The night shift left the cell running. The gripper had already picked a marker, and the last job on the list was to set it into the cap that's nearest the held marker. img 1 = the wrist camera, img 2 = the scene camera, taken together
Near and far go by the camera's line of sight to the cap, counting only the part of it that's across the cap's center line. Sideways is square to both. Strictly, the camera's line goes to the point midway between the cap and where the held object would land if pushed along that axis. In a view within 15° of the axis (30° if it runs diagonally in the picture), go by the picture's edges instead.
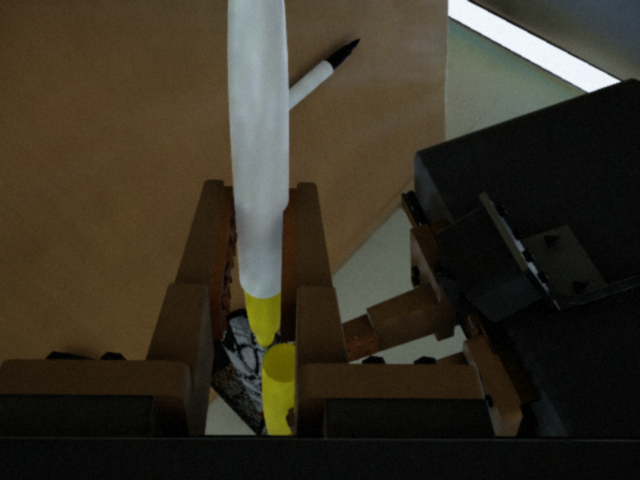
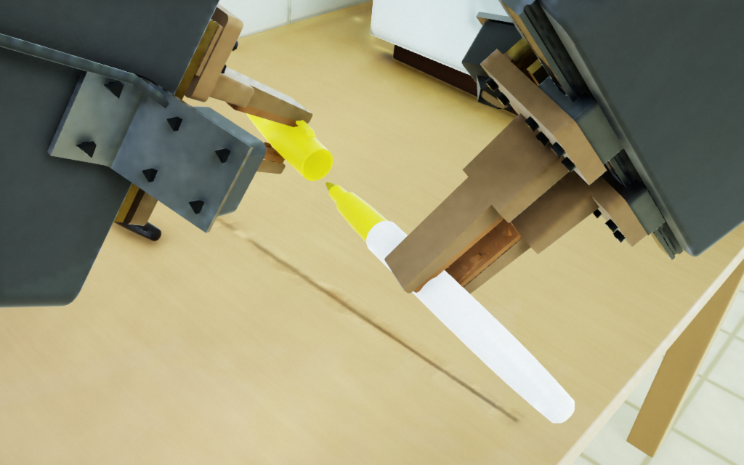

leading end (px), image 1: [265, 347]
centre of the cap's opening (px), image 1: [284, 362]
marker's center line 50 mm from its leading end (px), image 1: [262, 247]
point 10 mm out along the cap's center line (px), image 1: [285, 346]
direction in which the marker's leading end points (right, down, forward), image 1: [-0.05, 0.61, 0.79]
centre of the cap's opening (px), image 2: [317, 165]
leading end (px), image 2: [326, 183]
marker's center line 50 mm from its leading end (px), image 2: [404, 258]
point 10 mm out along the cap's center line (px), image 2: [330, 178]
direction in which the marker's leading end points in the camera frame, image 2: [-0.54, -0.52, 0.66]
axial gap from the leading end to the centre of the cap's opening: 3.8 mm
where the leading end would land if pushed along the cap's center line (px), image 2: [321, 178]
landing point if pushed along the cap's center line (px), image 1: [265, 353]
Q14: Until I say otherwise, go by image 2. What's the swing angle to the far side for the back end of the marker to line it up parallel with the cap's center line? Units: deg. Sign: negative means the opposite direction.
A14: 0
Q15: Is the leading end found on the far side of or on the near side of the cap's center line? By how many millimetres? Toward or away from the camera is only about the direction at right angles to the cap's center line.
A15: far side, 6.0 mm
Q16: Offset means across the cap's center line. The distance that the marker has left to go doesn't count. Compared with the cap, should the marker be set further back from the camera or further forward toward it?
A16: Further forward
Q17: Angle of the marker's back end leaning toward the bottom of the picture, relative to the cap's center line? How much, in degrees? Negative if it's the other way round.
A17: 0
